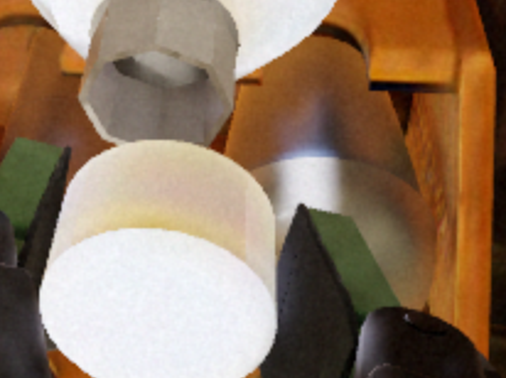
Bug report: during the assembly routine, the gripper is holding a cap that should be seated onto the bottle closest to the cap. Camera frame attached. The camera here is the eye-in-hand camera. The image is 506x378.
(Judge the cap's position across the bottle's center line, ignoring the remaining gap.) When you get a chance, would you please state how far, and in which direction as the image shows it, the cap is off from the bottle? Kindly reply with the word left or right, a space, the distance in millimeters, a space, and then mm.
right 4.4 mm

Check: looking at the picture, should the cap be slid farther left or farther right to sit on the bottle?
Farther left

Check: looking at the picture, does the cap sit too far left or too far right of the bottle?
Too far right

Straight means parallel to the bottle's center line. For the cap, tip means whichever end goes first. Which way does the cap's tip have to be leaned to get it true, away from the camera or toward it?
Toward
